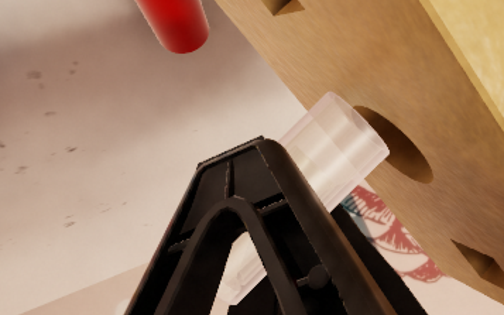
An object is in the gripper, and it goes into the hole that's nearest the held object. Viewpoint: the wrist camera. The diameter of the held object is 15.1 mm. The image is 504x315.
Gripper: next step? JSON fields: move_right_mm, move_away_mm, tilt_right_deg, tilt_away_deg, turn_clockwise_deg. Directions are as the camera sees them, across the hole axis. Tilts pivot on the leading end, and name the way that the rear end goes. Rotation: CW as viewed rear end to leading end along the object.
{"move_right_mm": 6.9, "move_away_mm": 2.1, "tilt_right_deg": 1, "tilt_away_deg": -9, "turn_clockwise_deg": 0}
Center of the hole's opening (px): (391, 145)
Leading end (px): (359, 122)
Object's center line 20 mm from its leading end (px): (276, 204)
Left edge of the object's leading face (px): (328, 91)
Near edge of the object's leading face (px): (362, 116)
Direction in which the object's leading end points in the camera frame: [0.70, -0.70, 0.10]
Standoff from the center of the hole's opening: 2 mm
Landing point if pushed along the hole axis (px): (365, 116)
